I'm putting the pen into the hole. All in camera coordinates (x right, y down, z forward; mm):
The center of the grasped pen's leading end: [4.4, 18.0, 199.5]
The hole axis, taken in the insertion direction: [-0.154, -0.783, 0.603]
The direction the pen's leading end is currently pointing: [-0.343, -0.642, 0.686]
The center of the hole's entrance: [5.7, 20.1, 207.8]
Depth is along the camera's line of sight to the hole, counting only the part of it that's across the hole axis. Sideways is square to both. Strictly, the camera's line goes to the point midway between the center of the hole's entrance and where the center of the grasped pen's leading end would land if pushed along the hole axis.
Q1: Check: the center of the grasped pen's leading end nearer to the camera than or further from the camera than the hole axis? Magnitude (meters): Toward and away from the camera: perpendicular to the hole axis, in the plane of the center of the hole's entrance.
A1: Nearer, 0.0081 m
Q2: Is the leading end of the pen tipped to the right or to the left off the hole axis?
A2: Left
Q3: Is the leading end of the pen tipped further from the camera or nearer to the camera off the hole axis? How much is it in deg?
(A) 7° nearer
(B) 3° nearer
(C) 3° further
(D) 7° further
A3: D
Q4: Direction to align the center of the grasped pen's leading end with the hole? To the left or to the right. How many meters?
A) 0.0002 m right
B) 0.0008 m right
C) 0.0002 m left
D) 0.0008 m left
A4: B
